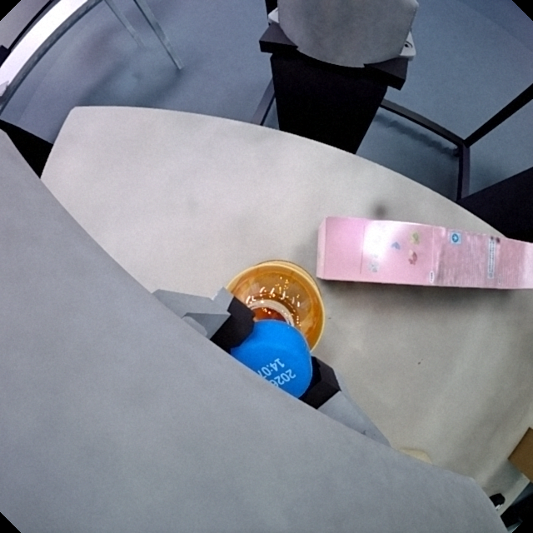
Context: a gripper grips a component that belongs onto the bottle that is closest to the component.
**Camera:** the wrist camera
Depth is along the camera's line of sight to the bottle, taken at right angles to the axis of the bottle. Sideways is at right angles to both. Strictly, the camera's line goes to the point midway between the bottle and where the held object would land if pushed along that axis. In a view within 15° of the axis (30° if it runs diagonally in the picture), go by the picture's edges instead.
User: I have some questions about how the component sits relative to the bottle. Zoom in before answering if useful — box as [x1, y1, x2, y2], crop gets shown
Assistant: [200, 270, 340, 410]
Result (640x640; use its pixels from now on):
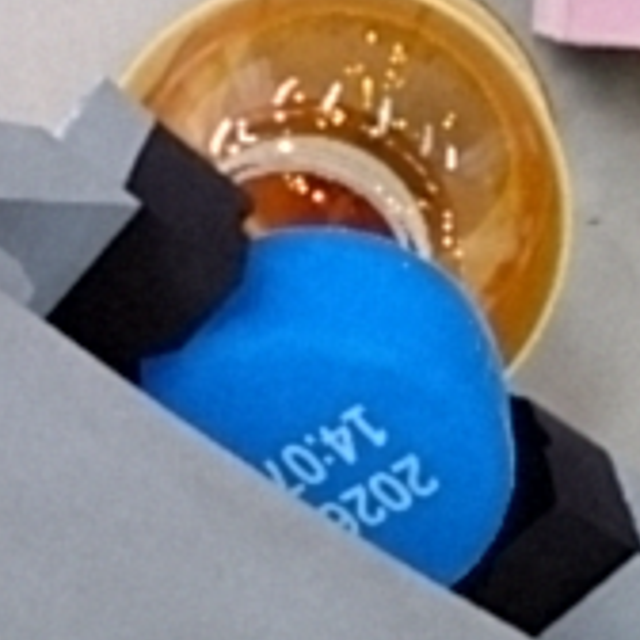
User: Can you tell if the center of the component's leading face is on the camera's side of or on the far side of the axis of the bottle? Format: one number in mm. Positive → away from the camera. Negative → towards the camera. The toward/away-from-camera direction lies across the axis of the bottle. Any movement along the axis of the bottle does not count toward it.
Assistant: 1.8
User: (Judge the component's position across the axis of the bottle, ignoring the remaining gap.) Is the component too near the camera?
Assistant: No
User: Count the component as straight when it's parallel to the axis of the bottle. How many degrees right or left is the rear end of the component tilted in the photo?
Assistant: 8° right.
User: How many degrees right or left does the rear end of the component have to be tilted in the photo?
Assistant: 8° left.
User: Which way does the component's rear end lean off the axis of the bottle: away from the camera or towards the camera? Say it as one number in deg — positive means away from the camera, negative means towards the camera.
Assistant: 13
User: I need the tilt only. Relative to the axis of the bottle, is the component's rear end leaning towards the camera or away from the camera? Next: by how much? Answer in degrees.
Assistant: away, 13 degrees
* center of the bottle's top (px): (290, 287)
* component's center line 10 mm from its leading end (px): (312, 463)
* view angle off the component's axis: 34 degrees
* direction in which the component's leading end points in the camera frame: [0.04, -0.24, 0.97]
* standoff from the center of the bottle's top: 16.8 mm
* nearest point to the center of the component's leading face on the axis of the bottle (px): (263, 341)
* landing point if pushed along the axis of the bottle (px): (335, 325)
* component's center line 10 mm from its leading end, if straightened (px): (302, 432)
